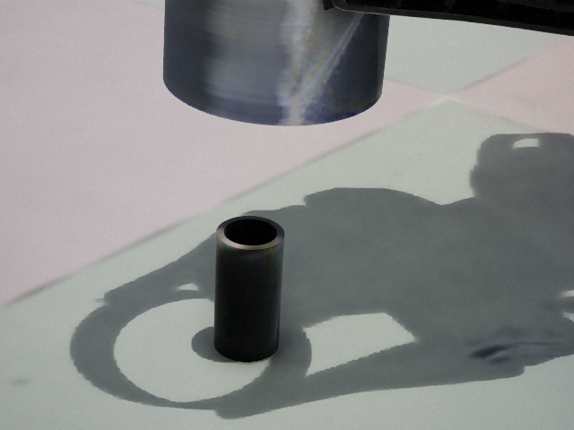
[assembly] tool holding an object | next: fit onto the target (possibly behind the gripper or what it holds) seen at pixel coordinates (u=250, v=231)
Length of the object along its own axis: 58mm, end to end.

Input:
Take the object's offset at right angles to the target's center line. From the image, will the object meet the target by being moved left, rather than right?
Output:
Yes

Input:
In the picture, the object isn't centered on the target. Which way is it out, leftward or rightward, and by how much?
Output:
Rightward, 4 mm

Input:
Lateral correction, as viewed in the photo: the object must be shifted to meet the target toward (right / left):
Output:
Left

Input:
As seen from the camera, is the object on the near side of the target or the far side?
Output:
near

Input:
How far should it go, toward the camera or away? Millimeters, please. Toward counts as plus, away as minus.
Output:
-3 mm

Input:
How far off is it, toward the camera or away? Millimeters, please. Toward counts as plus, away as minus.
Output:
+3 mm
